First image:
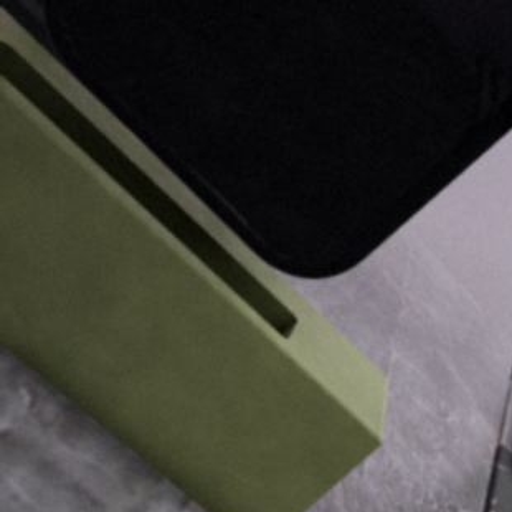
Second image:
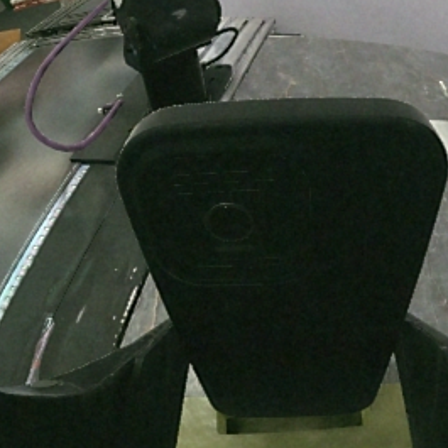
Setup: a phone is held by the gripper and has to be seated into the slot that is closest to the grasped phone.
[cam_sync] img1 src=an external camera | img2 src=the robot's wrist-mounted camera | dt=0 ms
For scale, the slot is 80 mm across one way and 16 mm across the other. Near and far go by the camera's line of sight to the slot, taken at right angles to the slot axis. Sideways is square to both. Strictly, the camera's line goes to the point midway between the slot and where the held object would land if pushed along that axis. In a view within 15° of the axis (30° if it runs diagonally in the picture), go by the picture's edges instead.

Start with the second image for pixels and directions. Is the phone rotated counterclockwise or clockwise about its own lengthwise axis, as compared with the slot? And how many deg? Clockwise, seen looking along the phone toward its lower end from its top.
clockwise, 2°
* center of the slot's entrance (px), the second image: (293, 416)
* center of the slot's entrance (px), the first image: (149, 194)
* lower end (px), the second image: (293, 407)
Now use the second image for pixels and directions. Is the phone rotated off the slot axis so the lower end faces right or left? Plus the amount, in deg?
0°
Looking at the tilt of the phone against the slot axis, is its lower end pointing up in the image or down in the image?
down
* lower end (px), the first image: (178, 165)
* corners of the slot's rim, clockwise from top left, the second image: (216, 405), (368, 395), (372, 424), (216, 434)
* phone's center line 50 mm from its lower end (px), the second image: (290, 359)
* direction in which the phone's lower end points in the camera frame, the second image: [0.03, 0.69, 0.72]
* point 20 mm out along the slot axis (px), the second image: (293, 407)
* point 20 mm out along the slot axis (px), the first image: (219, 129)
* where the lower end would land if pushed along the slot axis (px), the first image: (145, 196)
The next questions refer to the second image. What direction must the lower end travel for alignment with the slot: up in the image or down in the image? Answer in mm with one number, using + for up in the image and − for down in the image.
-2.8
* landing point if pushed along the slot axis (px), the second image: (293, 411)
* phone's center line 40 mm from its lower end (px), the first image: (318, 27)
